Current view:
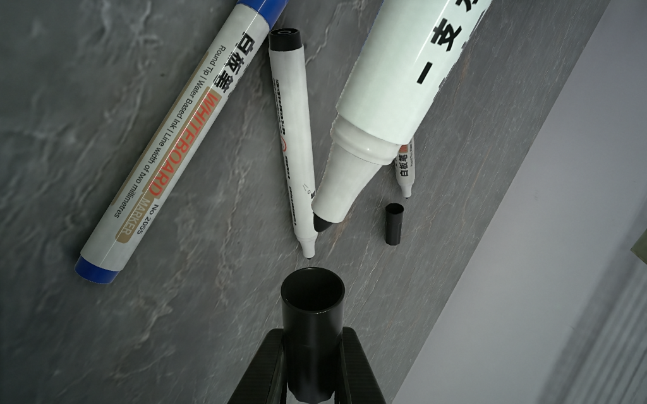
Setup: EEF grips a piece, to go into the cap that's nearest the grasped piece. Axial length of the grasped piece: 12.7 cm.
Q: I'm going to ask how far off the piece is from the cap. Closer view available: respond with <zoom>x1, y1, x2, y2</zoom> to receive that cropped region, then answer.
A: <zoom>130, 60, 430, 360</zoom>
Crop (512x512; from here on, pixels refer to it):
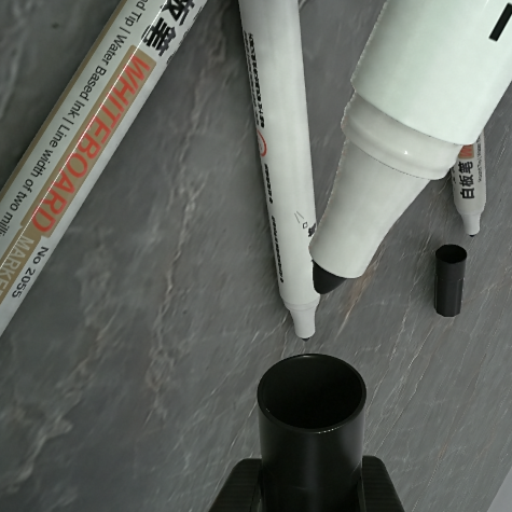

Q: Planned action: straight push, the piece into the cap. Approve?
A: No. Tilt the piece's back end 23° to the left, pivoting on its leading end. Then push it straight in.
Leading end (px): [319, 292]
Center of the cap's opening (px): [311, 389]
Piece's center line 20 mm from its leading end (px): [396, 142]
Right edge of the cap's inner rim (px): [360, 389]
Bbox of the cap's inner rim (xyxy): [263, 357, 359, 426]
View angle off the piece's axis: 58°
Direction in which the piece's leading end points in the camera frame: [-0.40, 0.79, 0.46]
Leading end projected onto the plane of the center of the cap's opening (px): [318, 388]
